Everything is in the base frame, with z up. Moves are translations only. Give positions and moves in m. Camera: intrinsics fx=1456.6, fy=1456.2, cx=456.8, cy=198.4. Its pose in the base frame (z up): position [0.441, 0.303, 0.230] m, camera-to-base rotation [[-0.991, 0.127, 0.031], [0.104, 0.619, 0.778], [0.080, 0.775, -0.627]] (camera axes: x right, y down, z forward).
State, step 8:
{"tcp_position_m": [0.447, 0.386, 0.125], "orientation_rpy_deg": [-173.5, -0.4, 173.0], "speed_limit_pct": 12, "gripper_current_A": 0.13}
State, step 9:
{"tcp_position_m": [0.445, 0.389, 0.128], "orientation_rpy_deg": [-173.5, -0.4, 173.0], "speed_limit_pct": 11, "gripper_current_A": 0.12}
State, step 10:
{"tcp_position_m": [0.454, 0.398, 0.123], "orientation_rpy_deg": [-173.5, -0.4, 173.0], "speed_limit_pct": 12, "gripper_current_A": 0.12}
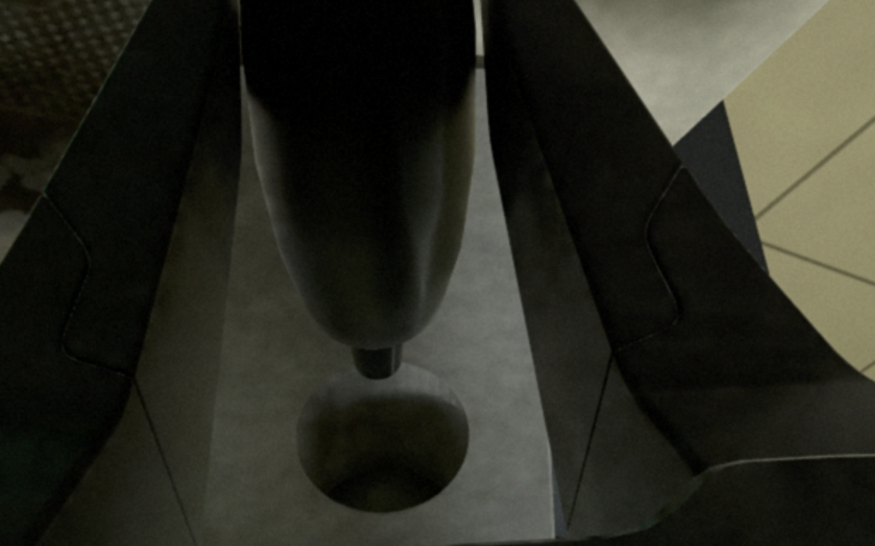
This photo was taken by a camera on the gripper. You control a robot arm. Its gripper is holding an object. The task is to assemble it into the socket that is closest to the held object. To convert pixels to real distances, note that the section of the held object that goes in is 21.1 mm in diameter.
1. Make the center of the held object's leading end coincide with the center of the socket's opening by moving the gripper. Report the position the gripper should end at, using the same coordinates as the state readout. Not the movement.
[0.456, 0.417, 0.125]
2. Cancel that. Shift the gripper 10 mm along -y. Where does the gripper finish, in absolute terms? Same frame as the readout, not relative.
[0.454, 0.388, 0.123]
